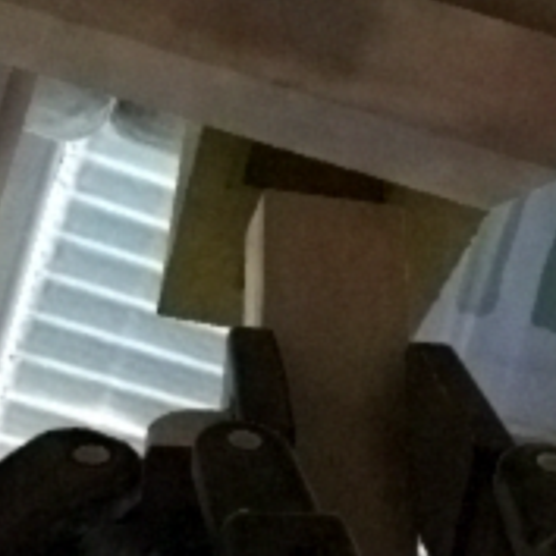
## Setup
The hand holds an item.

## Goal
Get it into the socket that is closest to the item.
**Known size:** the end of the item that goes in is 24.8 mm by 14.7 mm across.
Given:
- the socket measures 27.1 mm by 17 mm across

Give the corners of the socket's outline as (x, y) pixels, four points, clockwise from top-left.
(260, 116), (414, 144), (383, 210), (240, 184)

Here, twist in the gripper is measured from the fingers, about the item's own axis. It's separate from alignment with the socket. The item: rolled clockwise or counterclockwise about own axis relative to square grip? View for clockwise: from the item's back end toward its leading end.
clockwise

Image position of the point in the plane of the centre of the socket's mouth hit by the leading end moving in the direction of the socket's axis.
(324, 182)

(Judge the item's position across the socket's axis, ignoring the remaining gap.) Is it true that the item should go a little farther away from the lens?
No

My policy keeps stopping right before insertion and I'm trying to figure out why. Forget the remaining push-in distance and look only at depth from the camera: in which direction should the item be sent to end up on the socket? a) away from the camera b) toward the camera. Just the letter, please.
b

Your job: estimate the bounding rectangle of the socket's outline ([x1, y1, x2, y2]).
[240, 116, 414, 210]

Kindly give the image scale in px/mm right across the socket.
5.7

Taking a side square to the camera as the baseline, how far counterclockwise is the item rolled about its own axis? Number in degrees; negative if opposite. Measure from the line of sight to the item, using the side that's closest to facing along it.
-16

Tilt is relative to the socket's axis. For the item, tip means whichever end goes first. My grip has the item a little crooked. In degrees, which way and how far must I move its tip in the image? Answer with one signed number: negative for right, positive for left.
-2°

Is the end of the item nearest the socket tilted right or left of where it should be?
left

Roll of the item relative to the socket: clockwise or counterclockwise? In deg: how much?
clockwise, 1°

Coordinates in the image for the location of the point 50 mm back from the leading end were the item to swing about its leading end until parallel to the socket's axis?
(313, 461)

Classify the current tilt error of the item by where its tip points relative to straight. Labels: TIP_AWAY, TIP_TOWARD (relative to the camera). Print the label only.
TIP_TOWARD

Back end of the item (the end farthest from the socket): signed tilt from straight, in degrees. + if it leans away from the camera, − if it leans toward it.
11°

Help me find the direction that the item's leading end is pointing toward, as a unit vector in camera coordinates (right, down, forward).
[0.08, -0.90, 0.42]

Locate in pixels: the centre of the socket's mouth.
(324, 165)

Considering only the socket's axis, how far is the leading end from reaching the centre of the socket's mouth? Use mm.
9 mm

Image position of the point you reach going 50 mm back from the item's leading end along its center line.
(324, 487)
